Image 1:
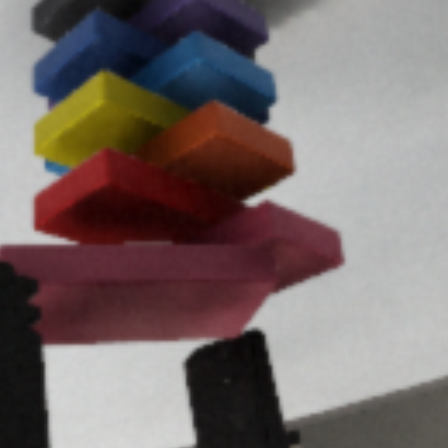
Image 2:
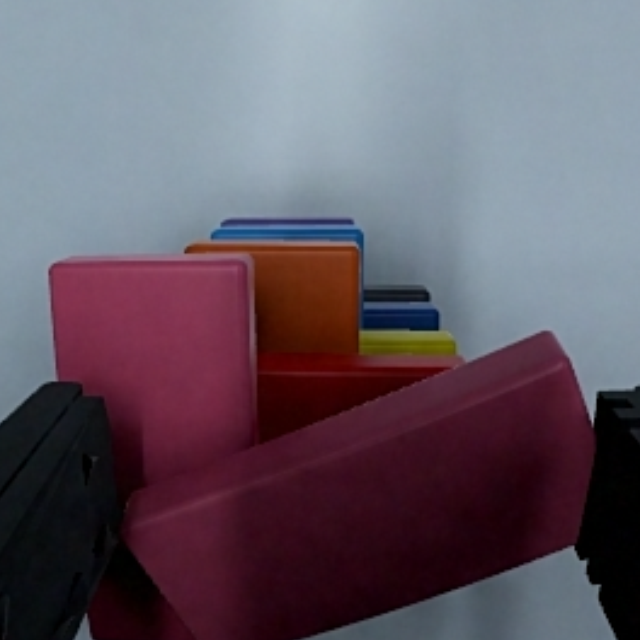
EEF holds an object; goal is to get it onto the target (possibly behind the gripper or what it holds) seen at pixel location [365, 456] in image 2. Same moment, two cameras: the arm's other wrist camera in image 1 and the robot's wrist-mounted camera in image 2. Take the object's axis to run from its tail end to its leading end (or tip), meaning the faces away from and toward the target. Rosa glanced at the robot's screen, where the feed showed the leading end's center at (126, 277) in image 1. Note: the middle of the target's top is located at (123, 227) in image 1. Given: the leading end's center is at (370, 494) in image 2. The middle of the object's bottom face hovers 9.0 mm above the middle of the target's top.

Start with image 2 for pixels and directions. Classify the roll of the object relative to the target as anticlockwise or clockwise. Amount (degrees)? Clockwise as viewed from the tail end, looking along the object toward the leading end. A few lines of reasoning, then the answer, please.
Across its leading end, its midline runs from (177, 560) to (581, 410)
Matched to the target, that would run from (148, 487) to (586, 491)
So it's rolled about 26° anticlockwise
Answer: anticlockwise, 26 degrees
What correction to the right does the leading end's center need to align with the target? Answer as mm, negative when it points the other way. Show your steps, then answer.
Leading end at (370, 494), target at (365, 456)
Gap along the axis ≈ 9.0 mm
Pushed straight on, it lands at (367, 459)
Its miss has a component of 1.6 px to the right
Scale that way ≈ 9.42 px/mm
Offset = 1.6 / 9.42 = 0.2 mm
Answer: -0.2
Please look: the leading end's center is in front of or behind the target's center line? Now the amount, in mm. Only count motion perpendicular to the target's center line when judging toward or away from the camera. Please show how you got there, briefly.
Image 2: leading end at (370, 494), target at (365, 456)
Image 1: leading end at (126, 277), target at (123, 227)
Let g be the gap along the axis, d the offset away from image 2's camera, and s the offset to the right in image 2
s ≈ 0.2 mm
In image 2 it looks 3.7 mm out along the axis: 0.37 g + 0.93 d = 3.7
In image 1 it looks 7.9 mm out along the axis: 0.9 g - 0.36 d - 0.26 s = 7.9
Solving: g = 9.0 mm, d = 0.4 mm
Answer: behind, 0.4 mm
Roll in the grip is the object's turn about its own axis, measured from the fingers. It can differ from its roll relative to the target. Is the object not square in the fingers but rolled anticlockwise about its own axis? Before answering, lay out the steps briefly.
Across its leading end, its midline runs from (177, 560) to (581, 410)
Square in the fingers, that would run from (148, 489) to (586, 489)
So it's rolled about 25° anticlockwise
Answer: yes
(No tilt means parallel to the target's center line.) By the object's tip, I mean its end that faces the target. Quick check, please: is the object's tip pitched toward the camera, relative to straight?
Yes
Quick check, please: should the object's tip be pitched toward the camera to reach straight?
No
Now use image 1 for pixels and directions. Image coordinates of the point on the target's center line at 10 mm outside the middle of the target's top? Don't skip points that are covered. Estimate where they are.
(126, 284)
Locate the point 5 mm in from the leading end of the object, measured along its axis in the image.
(131, 305)
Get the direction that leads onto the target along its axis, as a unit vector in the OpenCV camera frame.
[-0.06, -0.94, 0.35]
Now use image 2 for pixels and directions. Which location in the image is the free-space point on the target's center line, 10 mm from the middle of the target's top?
(368, 495)
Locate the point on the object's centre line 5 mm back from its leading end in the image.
(371, 525)
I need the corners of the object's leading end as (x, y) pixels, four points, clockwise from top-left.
(127, 489), (550, 323), (606, 487), (223, 622)
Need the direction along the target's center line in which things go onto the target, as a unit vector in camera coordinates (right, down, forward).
[0.02, -0.18, 0.98]
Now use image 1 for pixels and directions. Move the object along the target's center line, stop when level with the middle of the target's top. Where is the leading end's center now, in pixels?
(123, 226)
